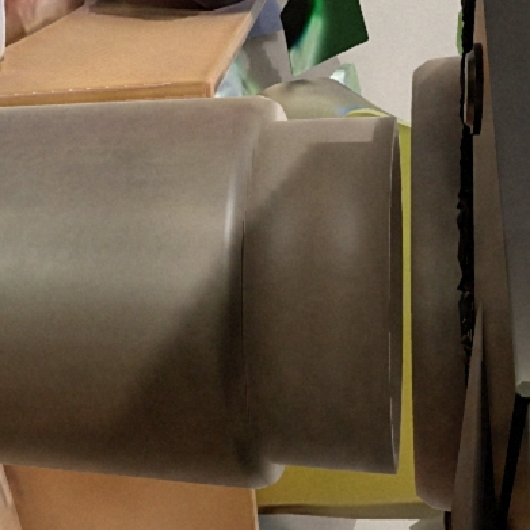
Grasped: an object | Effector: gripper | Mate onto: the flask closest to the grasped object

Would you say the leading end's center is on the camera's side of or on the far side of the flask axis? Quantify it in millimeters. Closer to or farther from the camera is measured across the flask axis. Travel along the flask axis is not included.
Can't tell exactly from this view: somewhere between 22.0 mm to the camera's side and 2.0 mm to the camera's side. I'd look again from closer, or from another side.

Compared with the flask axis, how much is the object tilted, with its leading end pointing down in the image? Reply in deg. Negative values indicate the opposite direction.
0.3

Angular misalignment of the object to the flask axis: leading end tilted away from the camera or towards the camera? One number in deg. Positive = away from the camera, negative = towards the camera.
0.0
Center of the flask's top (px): (397, 296)
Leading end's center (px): (416, 279)
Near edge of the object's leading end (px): (410, 277)
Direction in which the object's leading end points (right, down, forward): [-0.95, 0.01, 0.32]
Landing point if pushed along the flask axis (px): (395, 279)
